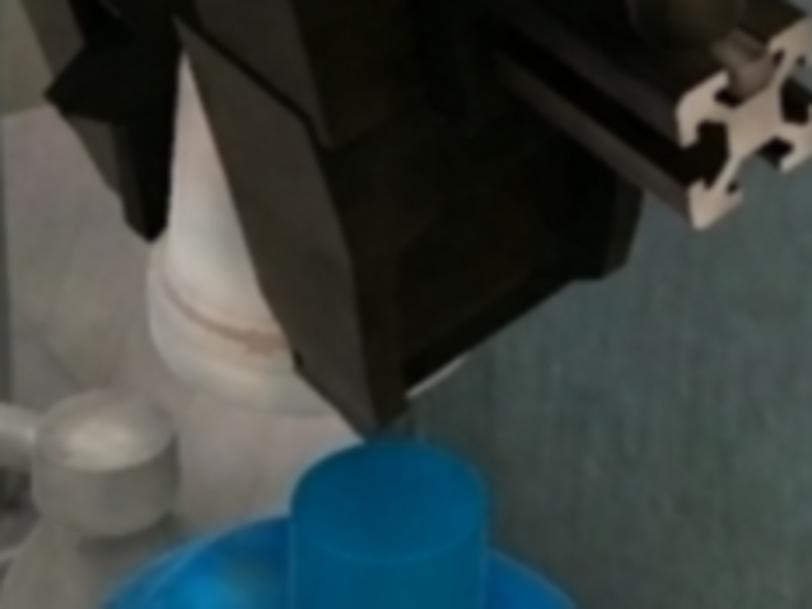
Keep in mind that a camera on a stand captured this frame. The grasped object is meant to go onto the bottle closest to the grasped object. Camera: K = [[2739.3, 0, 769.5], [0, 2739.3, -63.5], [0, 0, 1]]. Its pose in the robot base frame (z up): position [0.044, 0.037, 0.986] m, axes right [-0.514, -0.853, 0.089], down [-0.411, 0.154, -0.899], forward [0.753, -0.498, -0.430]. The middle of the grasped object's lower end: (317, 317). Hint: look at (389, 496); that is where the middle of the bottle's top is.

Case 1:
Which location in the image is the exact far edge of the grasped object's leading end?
(322, 222)
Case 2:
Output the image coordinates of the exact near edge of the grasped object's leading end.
(313, 422)
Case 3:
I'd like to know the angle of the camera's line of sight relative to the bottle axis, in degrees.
52.6
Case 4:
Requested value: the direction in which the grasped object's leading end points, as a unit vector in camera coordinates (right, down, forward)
[-0.07, 0.87, 0.49]
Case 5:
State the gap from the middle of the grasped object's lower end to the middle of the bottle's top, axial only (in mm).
16
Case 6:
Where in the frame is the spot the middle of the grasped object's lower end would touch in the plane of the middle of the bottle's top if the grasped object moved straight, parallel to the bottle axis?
(314, 488)
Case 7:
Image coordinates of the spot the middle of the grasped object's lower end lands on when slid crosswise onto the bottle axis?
(395, 325)
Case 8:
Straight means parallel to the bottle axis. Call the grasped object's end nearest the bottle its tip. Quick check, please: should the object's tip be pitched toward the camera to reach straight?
Yes
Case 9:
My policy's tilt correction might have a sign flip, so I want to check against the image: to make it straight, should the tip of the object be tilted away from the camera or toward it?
The tip should be tilted toward the camera.
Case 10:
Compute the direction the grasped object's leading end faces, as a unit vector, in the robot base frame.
[0.04, -0.05, -1.00]
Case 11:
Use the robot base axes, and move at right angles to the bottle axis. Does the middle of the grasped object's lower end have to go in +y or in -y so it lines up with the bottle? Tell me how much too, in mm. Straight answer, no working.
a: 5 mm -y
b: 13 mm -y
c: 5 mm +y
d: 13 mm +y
a
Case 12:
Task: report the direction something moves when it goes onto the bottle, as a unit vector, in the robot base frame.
[0.00, 0.00, -1.00]
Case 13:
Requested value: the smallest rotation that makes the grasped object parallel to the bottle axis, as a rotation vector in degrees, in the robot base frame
[3, 3, 0]
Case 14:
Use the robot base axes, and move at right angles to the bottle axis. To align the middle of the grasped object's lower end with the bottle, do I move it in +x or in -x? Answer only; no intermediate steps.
-x
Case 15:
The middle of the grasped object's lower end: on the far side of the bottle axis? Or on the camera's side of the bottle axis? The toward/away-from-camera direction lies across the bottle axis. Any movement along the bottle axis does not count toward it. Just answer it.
Far side
